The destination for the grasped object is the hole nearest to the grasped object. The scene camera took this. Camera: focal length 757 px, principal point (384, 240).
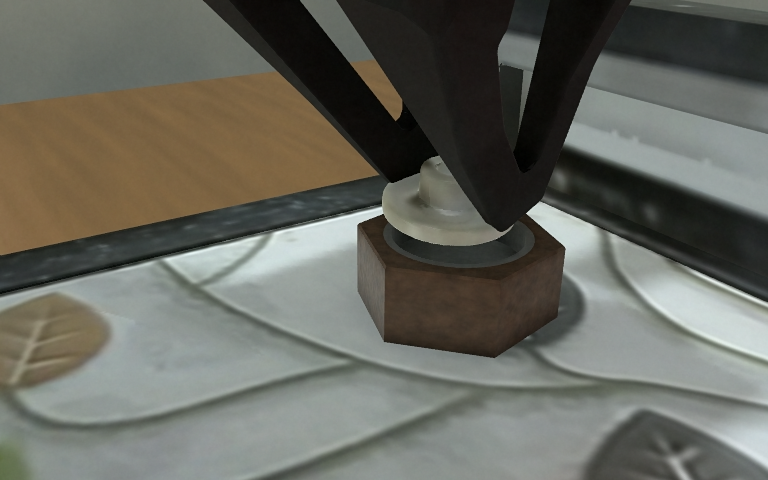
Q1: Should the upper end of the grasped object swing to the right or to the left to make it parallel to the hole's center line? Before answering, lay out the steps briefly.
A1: Leading end at (448, 212)
10 mm back along its center line: (452, 172)
If it were straight, that would be at (450, 170)
The difference has a component of 2.1 px to the right
At about 4.6 px/mm, that's 2.1 / 4.6 = 0.5 mm
Its upper end leans asin(0.5 / 10) = 3° that way, so its leading end points to the left
Final answer: Left

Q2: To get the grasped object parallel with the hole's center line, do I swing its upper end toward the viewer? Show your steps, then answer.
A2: If it were straight, the grasped object would be seen about 68° from end-on
It's seen about 60° from end-on
Its upper end leans 68 - 60 = 8° toward the viewer, so its leading end points away from the viewer
Final answer: No

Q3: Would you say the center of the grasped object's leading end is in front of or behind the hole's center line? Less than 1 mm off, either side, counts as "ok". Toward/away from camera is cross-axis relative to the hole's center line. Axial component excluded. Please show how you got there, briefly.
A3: Leading end at (448, 212), hole at (458, 234)
Gap along the axis ≈ 6.8 mm
Pushed straight in, it lands at (447, 240)
Its miss has a component of 6.8 px toward the viewer
Scale that way ≈ 1.78 px/mm
Offset = 6.8 / 1.78 = 3.8 mm
Final answer: In front

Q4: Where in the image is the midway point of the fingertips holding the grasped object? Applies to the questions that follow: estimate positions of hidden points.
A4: (465, 194)

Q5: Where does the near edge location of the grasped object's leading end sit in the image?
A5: (445, 248)

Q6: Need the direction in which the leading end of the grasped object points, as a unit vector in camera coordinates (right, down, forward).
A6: [-0.04, 0.85, 0.53]
